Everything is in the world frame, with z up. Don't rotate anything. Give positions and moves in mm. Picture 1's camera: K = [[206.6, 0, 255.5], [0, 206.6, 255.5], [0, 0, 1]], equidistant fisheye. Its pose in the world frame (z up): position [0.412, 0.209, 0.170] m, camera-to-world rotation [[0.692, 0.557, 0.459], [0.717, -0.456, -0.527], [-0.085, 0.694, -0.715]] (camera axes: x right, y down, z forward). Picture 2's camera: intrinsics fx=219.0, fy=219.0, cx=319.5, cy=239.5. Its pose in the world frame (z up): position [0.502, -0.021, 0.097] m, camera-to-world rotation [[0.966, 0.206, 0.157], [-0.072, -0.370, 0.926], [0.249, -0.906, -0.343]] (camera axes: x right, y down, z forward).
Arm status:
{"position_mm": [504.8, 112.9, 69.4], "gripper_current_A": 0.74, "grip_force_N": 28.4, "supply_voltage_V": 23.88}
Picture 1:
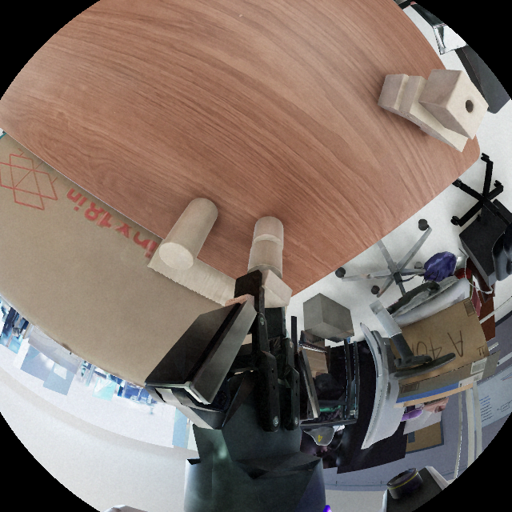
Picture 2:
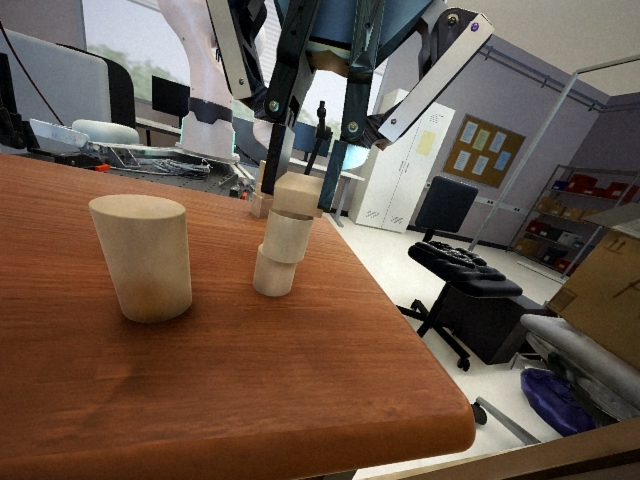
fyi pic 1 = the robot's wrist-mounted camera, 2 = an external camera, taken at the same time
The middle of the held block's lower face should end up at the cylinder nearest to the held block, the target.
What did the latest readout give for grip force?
28.4 N
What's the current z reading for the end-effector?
69.4 mm
